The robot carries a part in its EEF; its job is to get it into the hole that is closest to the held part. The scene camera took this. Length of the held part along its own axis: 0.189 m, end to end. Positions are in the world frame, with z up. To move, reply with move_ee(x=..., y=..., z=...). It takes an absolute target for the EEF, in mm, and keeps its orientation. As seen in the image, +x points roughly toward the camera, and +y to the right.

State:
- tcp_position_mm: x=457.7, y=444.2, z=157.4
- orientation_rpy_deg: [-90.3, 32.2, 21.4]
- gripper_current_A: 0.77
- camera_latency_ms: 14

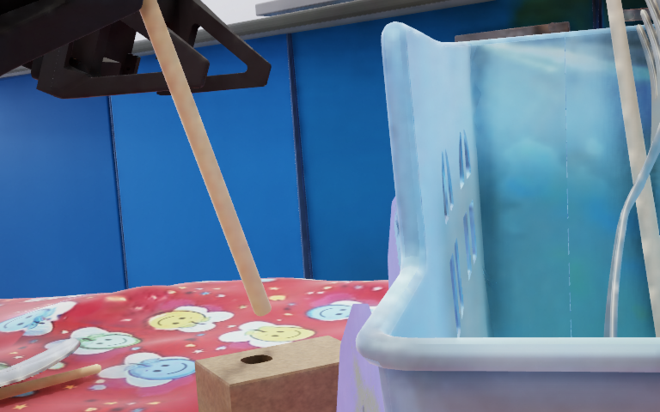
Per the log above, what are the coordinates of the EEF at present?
x=457.7, y=444.2, z=157.4

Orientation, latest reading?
[-90.3, 32.2, 21.4]

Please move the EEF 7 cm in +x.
move_ee(x=527.7, y=444.2, z=157.4)
